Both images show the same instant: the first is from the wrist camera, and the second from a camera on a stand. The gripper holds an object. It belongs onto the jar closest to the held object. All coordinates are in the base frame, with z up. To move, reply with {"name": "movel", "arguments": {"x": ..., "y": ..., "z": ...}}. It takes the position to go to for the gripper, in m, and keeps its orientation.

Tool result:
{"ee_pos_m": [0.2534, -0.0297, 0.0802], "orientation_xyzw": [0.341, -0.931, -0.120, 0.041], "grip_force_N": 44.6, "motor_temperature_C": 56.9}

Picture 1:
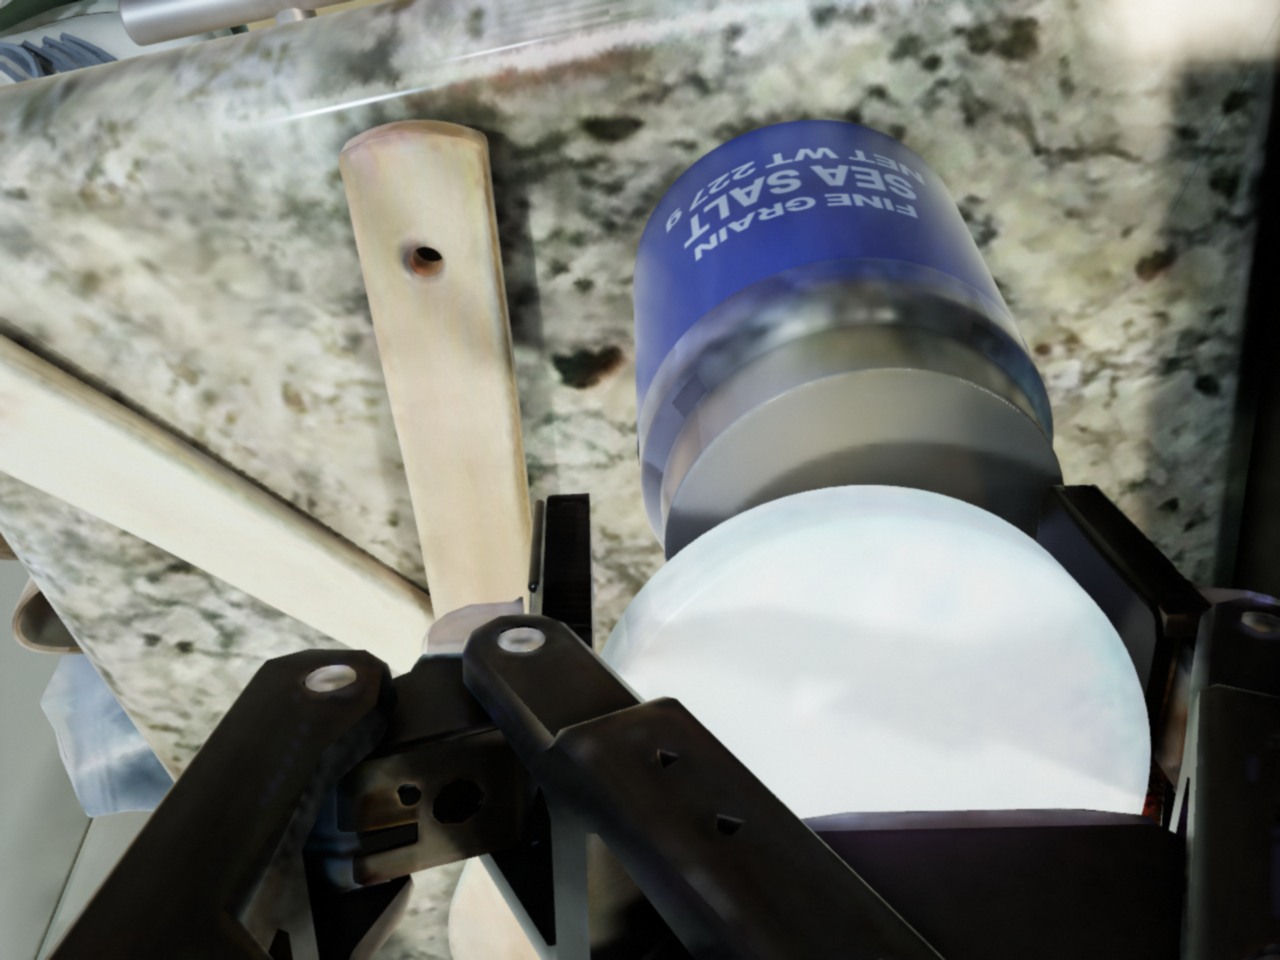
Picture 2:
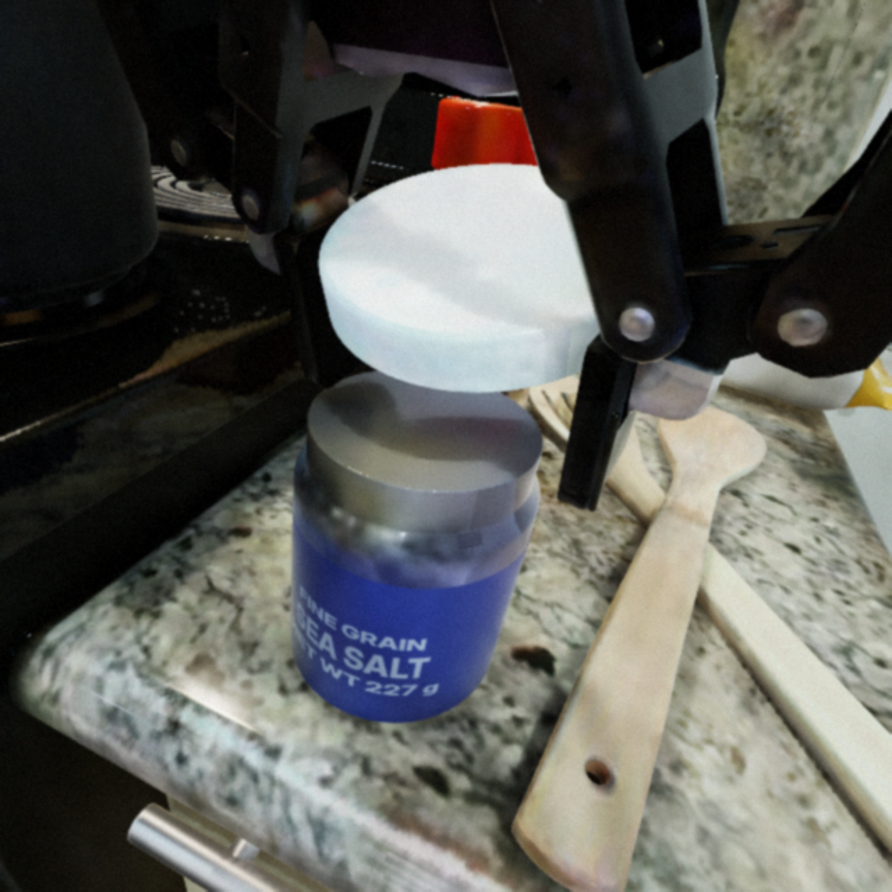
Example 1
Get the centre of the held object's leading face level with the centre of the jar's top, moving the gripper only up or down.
{"name": "movel", "arguments": {"x": 0.2534, "y": -0.0297, "z": 0.0447}}
